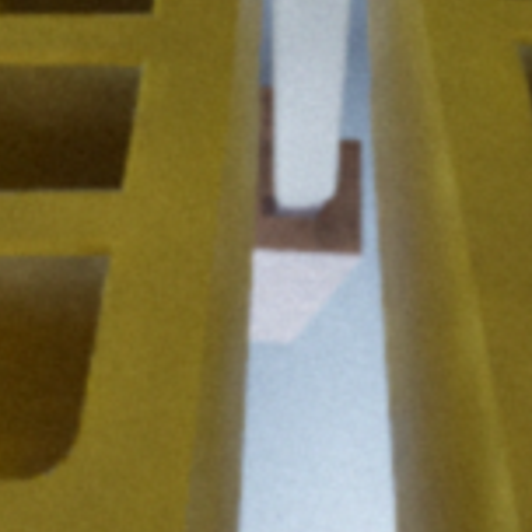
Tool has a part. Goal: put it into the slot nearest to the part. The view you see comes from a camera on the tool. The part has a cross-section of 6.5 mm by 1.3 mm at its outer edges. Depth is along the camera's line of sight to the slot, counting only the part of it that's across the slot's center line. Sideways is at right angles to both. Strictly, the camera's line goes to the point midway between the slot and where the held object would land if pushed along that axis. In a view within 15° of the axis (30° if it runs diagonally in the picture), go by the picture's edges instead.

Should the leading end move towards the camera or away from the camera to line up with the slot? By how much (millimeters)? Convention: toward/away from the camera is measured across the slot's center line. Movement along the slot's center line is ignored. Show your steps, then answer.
Leading end at (305, 200), slot at (296, 207)
Gap along the axis ≈ 4.2 mm
Pushed straight in, it lands at (299, 210)
Its miss has a component of 1.3 px towards the camera
Scale that way ≈ 9.04 px/mm
Offset = 1.3 / 9.04 = 0.1 mm
Answer: Away, 0.1 mm
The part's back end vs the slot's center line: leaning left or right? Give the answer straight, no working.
Left
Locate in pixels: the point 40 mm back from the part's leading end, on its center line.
(311, 34)
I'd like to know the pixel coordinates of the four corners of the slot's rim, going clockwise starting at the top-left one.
(263, 195), (330, 198), (329, 219), (263, 216)
